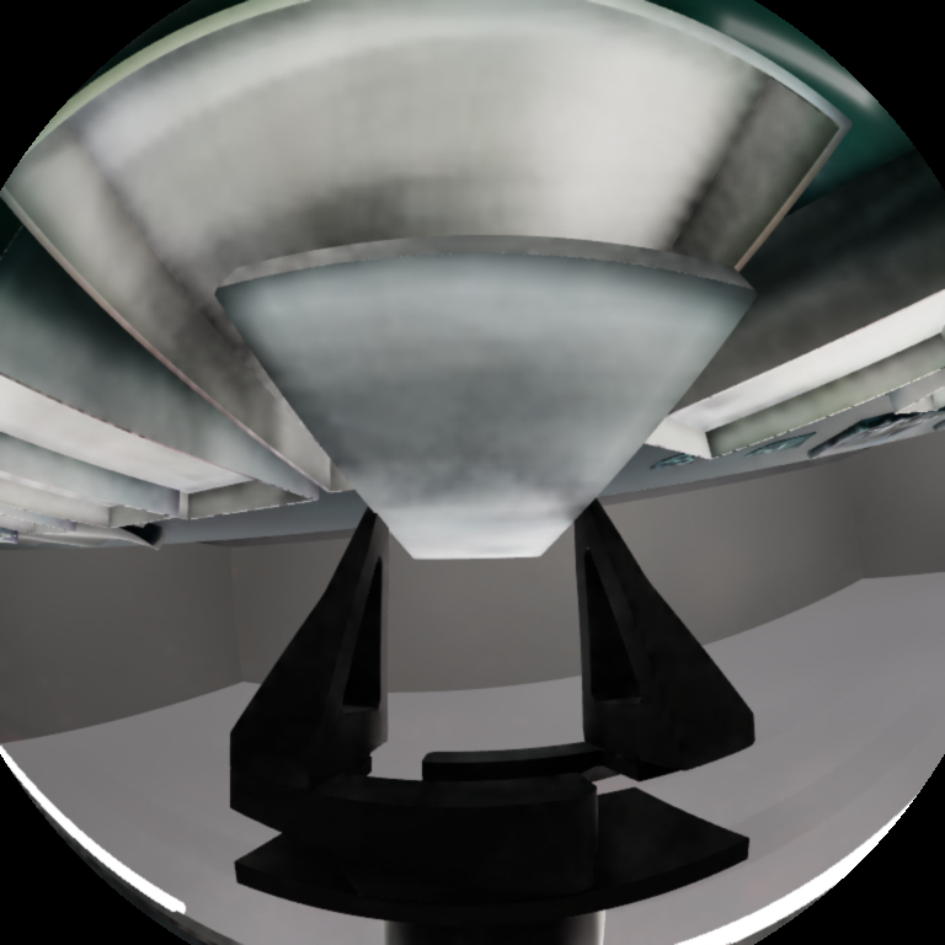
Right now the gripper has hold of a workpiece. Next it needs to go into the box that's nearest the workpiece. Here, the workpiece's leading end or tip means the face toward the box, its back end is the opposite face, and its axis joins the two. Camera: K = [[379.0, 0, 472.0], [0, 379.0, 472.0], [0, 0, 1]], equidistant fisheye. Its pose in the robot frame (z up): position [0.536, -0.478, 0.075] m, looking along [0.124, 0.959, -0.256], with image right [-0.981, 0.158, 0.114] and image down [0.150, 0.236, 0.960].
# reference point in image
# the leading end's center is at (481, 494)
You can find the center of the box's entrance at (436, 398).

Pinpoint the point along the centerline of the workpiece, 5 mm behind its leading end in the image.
(482, 511)
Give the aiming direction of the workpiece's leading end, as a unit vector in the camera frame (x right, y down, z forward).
[-0.02, -0.92, 0.38]
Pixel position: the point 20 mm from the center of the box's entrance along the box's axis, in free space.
(443, 473)
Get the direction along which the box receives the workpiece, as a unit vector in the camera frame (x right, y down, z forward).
[-0.11, -0.96, 0.26]
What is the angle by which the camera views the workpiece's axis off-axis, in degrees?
71 degrees
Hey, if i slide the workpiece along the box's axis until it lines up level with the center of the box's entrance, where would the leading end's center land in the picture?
(472, 419)
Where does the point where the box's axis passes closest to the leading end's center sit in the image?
(444, 485)
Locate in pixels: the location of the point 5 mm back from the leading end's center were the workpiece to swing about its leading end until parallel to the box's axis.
(483, 512)
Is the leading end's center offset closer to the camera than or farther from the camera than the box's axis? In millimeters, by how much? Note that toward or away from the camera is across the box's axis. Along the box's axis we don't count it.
Farther, 16.4 mm
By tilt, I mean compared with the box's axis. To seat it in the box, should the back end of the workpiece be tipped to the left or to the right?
right
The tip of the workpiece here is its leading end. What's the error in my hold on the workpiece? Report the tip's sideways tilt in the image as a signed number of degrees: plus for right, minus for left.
5°
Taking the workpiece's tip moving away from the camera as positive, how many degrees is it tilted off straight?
8°
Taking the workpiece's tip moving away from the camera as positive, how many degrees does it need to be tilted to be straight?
-8°
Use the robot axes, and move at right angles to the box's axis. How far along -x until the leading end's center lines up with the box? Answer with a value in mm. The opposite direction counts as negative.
-6.5
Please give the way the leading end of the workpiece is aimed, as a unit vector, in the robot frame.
[-0.07, 0.15, -0.99]
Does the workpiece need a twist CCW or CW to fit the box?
It needs a 3° twist CW.
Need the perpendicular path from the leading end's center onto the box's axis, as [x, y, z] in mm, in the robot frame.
[6.5, -17.6, 0.0]
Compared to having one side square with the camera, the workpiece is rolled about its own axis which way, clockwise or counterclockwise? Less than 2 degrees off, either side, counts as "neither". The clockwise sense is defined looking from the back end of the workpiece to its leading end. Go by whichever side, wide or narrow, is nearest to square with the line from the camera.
neither
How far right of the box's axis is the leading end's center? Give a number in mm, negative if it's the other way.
9.2
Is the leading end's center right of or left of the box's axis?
Right
